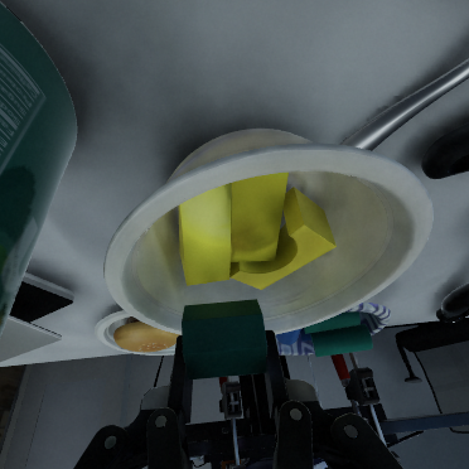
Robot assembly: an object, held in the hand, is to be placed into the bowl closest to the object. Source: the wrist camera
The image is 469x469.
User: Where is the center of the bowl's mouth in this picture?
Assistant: (261, 289)
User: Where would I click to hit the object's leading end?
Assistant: (221, 306)
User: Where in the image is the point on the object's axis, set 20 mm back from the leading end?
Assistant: (224, 341)
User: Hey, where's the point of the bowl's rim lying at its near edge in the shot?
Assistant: (262, 175)
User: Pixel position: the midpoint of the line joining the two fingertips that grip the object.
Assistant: (226, 341)
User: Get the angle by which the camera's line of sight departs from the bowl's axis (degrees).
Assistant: 61.6
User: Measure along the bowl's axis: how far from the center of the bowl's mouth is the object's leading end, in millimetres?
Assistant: 2.3 mm
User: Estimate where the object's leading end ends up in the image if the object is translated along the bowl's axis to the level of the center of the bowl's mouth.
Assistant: (221, 302)
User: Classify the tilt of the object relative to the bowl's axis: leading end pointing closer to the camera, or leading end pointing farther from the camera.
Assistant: Closer
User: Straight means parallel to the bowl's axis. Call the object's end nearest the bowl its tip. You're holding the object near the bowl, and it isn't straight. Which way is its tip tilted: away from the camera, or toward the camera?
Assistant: toward
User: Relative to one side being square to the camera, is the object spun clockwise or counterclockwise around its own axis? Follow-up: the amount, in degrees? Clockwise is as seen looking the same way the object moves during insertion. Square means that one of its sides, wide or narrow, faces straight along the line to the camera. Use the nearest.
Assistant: 0.3° counterclockwise
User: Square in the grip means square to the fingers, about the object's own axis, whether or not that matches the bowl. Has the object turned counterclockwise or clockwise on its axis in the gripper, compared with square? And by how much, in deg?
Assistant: 1.8° clockwise
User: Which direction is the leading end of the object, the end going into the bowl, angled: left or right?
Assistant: right
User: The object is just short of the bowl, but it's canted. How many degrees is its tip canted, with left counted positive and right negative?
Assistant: -1.5°
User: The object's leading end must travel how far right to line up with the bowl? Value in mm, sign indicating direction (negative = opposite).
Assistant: 23.5
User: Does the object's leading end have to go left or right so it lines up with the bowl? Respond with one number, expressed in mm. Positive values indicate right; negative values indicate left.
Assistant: 23.5
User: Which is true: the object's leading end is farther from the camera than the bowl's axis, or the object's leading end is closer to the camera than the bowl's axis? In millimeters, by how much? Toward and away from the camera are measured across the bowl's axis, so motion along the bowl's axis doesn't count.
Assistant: 8.9 mm farther
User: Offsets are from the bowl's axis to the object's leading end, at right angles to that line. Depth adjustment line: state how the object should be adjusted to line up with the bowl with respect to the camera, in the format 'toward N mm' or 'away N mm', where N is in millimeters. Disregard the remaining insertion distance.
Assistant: toward 8.9 mm
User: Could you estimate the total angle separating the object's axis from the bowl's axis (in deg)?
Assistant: 10.0
